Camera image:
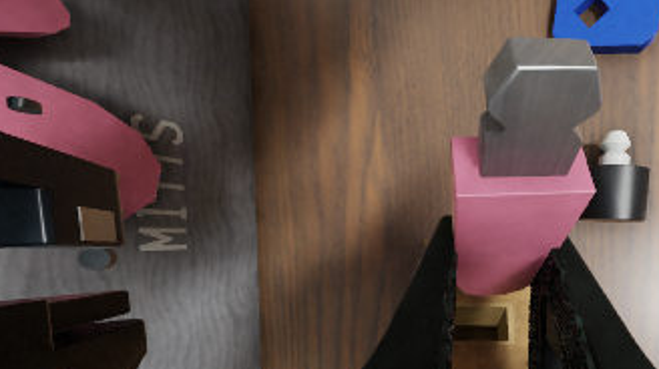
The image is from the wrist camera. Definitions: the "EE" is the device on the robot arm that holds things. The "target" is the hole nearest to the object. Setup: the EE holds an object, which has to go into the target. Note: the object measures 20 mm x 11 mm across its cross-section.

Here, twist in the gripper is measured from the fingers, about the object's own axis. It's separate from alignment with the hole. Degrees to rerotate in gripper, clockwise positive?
+8°
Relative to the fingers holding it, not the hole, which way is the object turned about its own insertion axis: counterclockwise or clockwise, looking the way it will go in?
Counterclockwise
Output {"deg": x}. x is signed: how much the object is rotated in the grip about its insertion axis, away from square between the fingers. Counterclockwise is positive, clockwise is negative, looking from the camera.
{"deg": 8}
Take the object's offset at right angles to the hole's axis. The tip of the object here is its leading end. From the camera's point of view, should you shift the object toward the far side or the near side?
The near side
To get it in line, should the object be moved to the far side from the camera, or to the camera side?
To the camera side, 3.6 mm.
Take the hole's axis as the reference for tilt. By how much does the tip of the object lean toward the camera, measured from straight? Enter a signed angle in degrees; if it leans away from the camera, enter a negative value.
-3°
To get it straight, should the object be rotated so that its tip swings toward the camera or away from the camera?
Toward the camera
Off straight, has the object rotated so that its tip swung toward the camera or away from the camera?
Away from the camera
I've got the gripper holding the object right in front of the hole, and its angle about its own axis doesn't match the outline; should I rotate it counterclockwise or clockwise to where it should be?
Rotate it 5° clockwise.
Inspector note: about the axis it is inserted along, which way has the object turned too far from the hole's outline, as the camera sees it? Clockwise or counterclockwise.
counterclockwise
